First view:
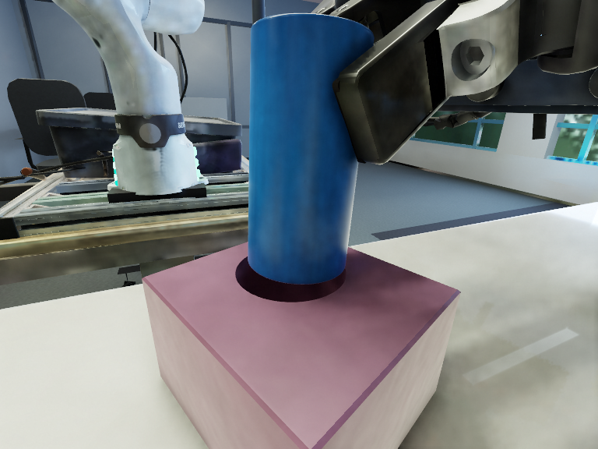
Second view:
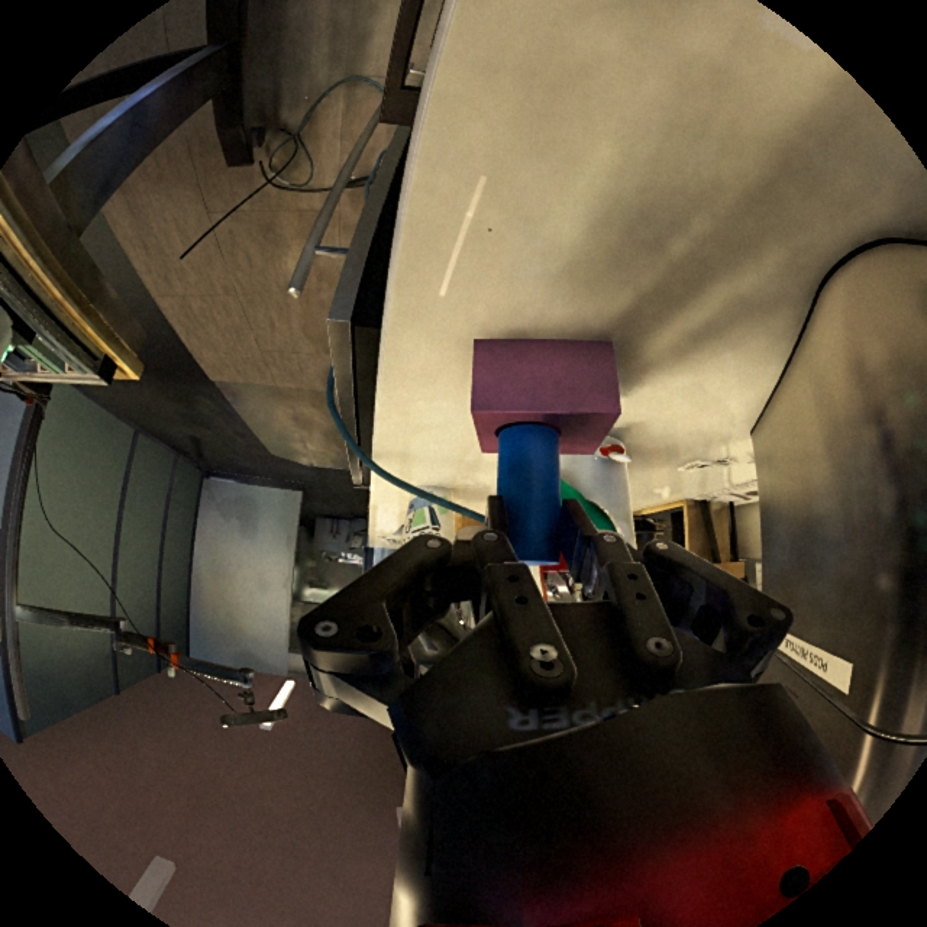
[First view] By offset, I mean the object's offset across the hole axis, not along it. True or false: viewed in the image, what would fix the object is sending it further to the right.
False
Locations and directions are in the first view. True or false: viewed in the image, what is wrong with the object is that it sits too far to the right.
True
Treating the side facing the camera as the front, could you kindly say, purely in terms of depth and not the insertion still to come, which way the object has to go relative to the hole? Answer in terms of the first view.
Toward the front
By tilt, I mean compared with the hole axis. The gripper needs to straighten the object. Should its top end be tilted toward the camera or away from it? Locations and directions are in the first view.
toward
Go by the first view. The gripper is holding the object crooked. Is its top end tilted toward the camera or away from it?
away
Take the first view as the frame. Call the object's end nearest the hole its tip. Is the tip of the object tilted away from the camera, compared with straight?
No
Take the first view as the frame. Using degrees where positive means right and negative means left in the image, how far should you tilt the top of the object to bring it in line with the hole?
-3°
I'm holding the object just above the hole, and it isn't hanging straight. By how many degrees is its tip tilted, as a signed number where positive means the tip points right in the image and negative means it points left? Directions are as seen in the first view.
-3°
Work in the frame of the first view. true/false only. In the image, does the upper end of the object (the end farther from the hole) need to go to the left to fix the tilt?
true
